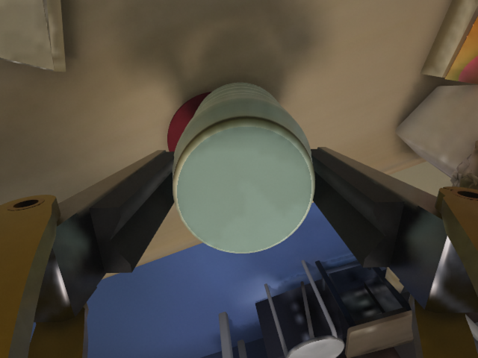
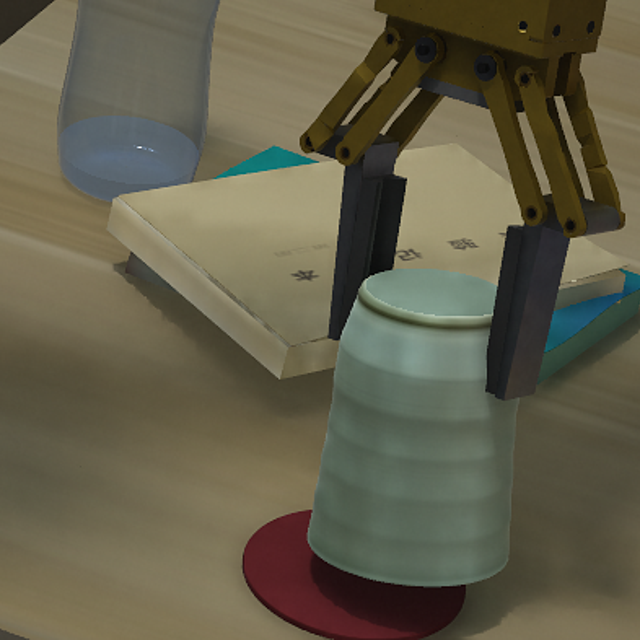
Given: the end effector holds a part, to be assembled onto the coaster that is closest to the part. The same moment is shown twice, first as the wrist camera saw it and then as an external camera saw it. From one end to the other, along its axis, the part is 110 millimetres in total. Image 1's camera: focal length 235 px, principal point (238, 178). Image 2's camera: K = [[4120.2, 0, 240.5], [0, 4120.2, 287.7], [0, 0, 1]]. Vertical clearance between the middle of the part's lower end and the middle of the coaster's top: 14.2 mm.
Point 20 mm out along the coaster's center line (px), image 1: (222, 153)
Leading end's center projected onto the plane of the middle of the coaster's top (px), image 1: (236, 130)
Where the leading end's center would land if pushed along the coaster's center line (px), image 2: (402, 577)
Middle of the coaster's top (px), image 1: (220, 144)
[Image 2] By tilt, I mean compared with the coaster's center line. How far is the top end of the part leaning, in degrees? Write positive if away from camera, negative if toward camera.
+11°
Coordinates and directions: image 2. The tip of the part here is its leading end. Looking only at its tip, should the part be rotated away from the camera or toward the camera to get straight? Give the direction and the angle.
Away from the camera, 11°
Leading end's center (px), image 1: (239, 135)
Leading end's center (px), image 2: (407, 548)
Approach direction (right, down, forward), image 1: [-0.17, -0.51, 0.85]
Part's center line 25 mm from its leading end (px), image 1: (240, 143)
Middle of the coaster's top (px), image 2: (354, 571)
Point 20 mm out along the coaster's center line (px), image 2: (361, 530)
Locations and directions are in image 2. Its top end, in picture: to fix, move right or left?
right
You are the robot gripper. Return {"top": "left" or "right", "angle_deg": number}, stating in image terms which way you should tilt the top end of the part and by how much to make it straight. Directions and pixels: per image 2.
{"top": "right", "angle_deg": 2}
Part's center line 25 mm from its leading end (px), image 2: (415, 491)
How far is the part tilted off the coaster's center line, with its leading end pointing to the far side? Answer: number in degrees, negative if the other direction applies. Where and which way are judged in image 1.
10
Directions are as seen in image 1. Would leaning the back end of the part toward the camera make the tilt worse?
Yes
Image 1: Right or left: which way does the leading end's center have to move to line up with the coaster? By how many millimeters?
18 mm left
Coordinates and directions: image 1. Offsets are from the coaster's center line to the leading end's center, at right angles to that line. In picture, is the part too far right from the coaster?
Yes
